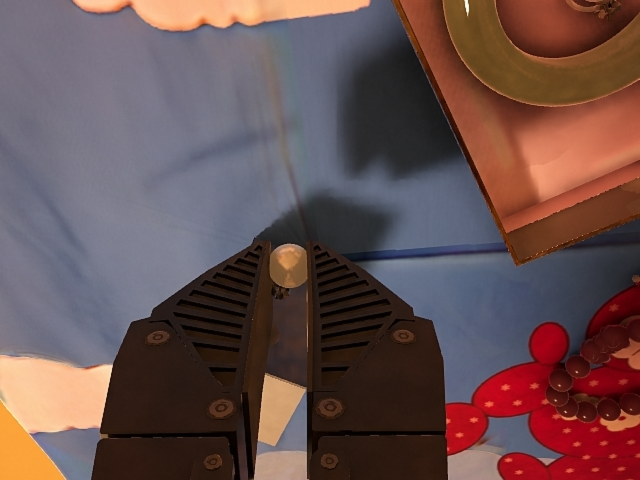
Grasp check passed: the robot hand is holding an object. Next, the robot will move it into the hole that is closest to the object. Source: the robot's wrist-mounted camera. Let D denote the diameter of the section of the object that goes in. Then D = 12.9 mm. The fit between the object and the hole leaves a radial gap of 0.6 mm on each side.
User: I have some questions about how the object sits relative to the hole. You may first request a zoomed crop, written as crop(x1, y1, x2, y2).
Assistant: crop(180, 200, 370, 390)
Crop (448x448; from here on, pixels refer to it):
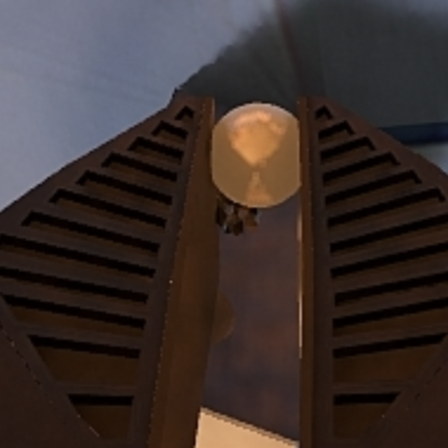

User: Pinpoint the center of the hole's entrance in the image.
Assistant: (190,308)

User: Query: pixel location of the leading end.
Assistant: (226,232)

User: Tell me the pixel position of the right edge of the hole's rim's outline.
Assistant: (233,327)

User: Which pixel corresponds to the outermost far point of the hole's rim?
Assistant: (203,279)

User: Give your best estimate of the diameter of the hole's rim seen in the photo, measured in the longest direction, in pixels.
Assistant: 95 px

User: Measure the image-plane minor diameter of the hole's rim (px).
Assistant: 66 px

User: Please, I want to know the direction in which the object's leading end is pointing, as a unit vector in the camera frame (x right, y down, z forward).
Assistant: [-0.33, 0.74, 0.59]

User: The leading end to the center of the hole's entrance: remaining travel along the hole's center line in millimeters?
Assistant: 19 mm

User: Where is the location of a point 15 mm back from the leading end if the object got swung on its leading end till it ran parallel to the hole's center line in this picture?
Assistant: (262,150)

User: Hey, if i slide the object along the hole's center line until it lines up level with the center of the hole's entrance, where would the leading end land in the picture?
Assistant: (185,327)

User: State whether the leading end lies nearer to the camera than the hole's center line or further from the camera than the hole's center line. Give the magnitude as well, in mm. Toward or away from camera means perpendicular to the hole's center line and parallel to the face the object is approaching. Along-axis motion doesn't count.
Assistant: nearer, 4 mm

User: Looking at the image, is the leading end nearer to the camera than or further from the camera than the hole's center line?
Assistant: nearer

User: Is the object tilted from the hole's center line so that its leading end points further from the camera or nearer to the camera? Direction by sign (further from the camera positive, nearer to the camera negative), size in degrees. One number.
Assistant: 5

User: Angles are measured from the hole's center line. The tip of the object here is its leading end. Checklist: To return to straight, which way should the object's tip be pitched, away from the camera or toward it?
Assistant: The tip should be pitched 5° toward the camera.
